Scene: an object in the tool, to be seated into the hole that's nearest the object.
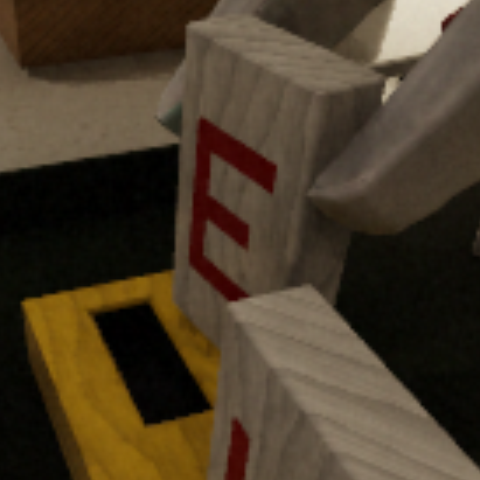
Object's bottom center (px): (240, 339)
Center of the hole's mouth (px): (147, 354)
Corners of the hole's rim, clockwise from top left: (87, 309), (150, 296), (218, 407), (145, 425)
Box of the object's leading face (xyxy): [169, 287, 319, 402]
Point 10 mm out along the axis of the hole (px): (148, 315)
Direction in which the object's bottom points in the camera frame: [0.01, 0.75, 0.66]
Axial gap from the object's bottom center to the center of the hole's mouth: 3.1 mm
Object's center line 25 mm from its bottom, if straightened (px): (254, 230)
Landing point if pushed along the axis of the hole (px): (238, 351)
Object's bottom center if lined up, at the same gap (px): (148, 342)
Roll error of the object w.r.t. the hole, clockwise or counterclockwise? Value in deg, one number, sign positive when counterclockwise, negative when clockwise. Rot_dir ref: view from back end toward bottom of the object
9.4
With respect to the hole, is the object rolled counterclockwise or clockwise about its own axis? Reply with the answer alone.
Counterclockwise
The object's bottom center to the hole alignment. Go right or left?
Left
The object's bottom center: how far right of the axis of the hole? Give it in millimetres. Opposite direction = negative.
17.9
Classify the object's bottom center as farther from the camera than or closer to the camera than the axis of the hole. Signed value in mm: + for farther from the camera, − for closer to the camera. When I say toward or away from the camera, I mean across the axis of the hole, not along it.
3.1
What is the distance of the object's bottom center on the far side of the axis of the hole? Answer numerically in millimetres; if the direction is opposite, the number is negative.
3.1
